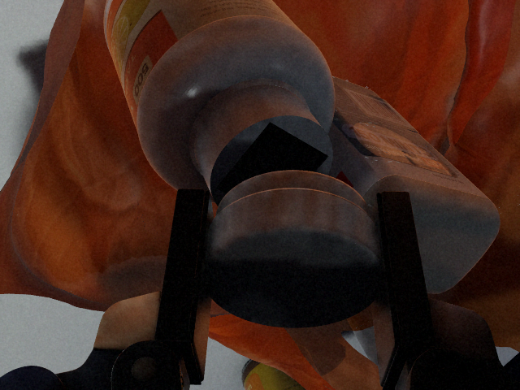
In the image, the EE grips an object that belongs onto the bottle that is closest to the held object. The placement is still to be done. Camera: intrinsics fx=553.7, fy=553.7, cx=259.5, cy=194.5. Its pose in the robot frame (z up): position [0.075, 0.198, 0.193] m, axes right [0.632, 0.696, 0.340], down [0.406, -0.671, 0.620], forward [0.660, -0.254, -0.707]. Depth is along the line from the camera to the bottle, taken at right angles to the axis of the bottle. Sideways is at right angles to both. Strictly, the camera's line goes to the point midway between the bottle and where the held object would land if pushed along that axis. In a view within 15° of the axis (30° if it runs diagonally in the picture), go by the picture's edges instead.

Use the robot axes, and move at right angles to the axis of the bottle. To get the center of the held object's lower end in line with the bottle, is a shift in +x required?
no
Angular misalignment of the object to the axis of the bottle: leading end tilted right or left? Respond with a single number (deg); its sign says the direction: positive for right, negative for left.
23
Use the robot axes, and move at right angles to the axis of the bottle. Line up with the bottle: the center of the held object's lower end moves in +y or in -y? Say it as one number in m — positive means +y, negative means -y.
0.0042
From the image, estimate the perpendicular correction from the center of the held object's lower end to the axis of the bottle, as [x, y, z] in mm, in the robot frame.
[-5.1, 4.2, 0.0]
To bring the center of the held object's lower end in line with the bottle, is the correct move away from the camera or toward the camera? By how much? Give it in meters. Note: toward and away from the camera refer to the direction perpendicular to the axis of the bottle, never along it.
toward, 0.0061 m
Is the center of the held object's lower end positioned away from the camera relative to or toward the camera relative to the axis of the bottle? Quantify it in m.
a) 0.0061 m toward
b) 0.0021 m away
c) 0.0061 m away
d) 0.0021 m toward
c
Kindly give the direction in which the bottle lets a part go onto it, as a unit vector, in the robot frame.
[0.00, 0.00, -1.00]
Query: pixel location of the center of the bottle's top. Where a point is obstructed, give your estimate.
(273, 172)
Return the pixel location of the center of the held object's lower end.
(292, 223)
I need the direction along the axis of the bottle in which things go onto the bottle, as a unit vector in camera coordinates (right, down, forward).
[-0.34, -0.62, 0.71]
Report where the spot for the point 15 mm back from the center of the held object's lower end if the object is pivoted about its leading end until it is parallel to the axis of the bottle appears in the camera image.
(318, 269)
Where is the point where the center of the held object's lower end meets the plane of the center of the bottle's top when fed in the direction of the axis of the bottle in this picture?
(274, 192)
